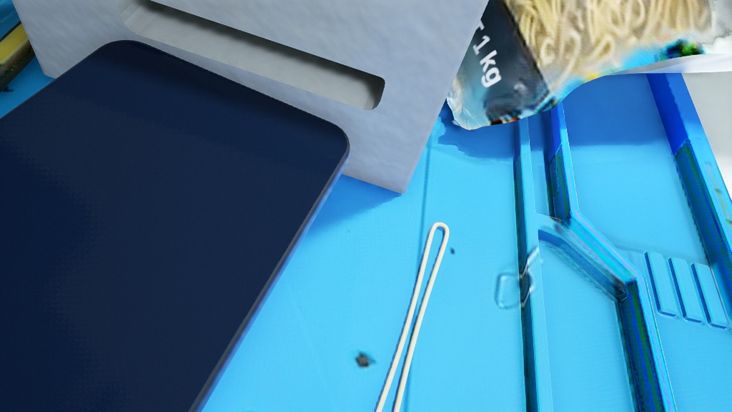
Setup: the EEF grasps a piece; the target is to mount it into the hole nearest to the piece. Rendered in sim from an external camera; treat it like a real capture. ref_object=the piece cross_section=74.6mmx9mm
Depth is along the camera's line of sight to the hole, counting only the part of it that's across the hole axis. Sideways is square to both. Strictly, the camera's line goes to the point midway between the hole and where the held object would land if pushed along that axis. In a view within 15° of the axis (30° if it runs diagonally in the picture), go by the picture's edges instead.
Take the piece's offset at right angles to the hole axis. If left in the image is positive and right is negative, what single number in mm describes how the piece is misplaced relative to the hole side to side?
-3.0 mm

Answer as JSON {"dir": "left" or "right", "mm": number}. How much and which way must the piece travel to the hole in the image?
{"dir": "left", "mm": 3.0}

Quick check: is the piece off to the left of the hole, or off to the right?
It's off to the right.

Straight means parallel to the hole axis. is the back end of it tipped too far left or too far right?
left

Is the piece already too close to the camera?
No
